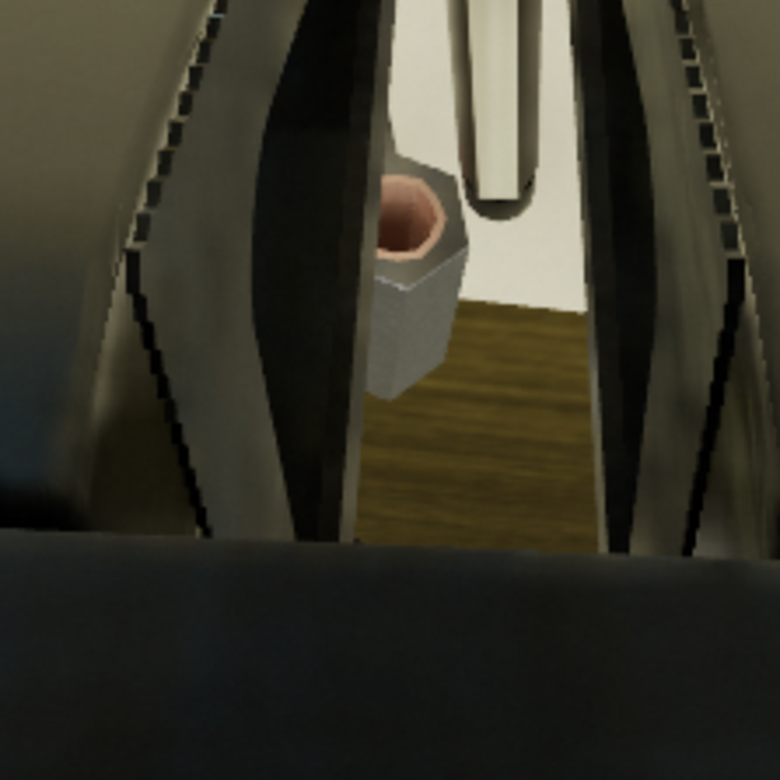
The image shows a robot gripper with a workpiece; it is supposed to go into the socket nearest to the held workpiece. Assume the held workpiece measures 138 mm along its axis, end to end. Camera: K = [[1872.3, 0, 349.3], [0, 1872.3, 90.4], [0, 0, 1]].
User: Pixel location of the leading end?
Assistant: (499, 191)
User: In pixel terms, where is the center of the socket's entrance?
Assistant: (396, 217)
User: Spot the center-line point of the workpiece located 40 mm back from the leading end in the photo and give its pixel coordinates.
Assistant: (494, 24)
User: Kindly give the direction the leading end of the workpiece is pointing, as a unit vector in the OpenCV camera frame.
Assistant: [0.08, 0.40, 0.91]
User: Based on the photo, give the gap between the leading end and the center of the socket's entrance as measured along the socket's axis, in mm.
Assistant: 2.1 mm
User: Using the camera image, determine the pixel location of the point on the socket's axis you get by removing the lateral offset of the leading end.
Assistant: (397, 208)
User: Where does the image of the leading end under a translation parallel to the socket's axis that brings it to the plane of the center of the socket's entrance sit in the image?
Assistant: (497, 200)
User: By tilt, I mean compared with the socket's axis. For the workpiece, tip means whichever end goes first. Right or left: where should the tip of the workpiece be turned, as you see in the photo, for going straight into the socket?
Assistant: left
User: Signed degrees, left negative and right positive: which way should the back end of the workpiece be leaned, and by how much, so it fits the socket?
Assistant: +6°
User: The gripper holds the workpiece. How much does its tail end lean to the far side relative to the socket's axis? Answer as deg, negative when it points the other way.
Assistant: -7
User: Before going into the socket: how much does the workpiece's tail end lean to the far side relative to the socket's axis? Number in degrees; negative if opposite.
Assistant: -7
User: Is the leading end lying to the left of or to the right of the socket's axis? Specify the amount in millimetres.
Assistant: Right, 10.0 mm
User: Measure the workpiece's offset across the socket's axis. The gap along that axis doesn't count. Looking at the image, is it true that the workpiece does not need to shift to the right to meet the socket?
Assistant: Yes
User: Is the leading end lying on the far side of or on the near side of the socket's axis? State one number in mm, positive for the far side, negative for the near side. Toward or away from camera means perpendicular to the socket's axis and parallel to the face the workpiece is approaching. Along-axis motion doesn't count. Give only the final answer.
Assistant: +4.3
